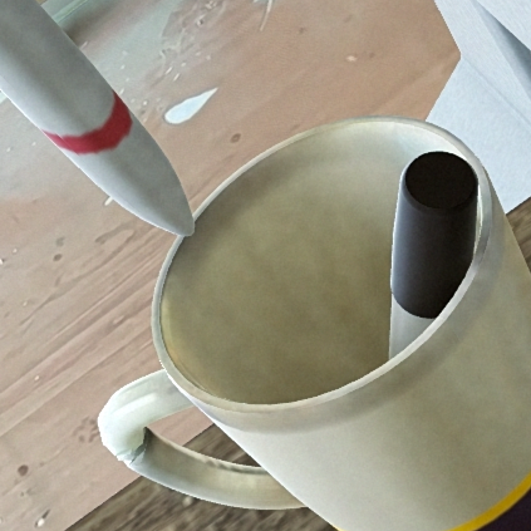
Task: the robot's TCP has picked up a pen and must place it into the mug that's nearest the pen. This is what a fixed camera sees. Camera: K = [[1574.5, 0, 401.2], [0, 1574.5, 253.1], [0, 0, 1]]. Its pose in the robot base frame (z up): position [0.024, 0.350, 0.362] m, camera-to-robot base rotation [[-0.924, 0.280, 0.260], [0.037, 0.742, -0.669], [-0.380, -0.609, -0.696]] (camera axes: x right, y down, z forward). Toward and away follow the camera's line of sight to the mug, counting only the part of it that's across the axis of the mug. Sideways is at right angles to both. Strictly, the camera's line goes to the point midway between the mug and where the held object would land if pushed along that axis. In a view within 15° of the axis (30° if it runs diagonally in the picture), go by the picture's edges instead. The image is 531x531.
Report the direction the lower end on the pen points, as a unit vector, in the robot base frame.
[-0.02, -0.10, -0.99]

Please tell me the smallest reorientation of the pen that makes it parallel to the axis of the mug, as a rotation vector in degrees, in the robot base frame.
[6, -1, 0]

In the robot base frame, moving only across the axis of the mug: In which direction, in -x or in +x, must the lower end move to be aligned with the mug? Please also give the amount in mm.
25.2 mm -x

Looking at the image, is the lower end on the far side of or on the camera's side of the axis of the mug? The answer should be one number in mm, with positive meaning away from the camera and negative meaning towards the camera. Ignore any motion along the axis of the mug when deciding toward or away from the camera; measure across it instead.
16.7

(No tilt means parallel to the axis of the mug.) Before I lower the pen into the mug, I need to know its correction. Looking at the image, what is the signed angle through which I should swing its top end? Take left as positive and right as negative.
-3°

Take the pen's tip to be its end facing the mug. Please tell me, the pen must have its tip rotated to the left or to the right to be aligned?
To the left.

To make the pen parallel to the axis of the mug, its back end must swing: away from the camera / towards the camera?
away
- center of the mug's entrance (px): [316, 256]
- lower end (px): [191, 233]
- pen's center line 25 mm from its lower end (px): [134, 171]
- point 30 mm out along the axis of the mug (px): [257, 170]
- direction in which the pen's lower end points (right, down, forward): [0.39, 0.52, 0.76]
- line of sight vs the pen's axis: 46 degrees

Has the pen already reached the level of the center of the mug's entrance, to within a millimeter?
no
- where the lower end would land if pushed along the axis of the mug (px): [217, 267]
